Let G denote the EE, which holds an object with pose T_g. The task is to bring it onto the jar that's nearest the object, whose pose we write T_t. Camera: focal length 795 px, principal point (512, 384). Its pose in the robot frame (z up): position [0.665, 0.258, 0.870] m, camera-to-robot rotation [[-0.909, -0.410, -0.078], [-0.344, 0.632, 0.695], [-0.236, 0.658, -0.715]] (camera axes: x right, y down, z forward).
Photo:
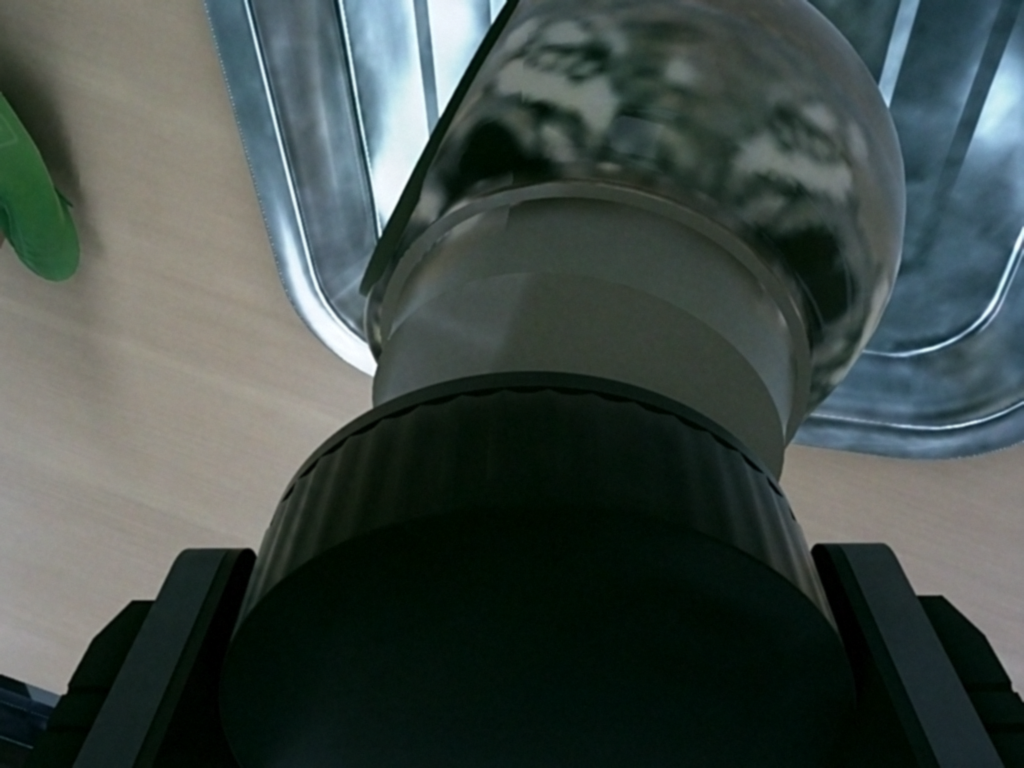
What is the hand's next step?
Tilt the object's rear end 10.9° to the left and 11.3° further from the camera, pivoting on its leading end. Move the object 5 mm nearer to the camera. Then slide it straight on.
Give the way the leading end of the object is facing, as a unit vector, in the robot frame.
[0.14, 0.23, -0.96]
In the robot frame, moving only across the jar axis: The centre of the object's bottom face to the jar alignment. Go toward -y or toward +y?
-y
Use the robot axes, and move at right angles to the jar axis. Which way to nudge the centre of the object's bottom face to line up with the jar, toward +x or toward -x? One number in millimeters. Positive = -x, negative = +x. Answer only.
-2
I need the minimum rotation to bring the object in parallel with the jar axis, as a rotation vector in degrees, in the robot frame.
[-13, 8, 0]
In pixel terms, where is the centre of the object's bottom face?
(532, 592)
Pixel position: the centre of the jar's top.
(566, 445)
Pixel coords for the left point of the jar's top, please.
(369, 393)
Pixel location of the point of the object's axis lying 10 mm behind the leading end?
(532, 661)
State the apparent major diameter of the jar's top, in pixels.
420
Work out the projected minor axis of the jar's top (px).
289
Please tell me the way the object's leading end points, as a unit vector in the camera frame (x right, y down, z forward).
[0.02, -0.54, 0.84]
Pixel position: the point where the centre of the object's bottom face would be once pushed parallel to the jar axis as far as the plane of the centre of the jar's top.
(563, 471)
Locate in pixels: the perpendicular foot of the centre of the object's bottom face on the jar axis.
(534, 566)
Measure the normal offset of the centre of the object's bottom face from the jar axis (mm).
5
